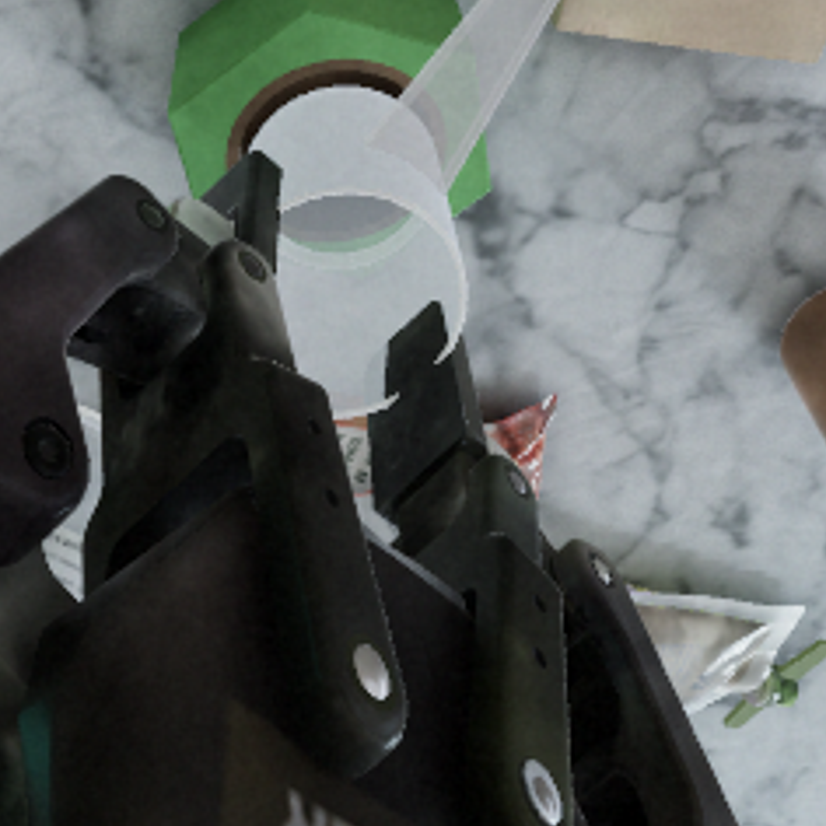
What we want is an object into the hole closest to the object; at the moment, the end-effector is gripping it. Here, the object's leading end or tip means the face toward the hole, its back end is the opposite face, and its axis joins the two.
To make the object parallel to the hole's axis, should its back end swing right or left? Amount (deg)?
2 deg right

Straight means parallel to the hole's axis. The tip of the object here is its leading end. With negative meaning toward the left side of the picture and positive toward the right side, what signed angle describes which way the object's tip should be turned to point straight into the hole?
-2°

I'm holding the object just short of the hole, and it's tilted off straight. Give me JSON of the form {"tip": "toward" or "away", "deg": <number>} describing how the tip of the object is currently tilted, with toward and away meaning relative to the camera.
{"tip": "away", "deg": 11}

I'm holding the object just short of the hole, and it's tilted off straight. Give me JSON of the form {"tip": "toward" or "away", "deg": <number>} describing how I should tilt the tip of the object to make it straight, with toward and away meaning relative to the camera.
{"tip": "toward", "deg": 11}

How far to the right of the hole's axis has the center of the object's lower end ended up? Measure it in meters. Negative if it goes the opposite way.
+0.001

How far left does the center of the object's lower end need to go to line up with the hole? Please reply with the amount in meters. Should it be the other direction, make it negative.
+0.001

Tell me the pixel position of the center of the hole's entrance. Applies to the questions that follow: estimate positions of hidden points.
(337, 154)

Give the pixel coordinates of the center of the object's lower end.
(341, 174)

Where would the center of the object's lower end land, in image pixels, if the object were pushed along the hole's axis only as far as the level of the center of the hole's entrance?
(339, 153)
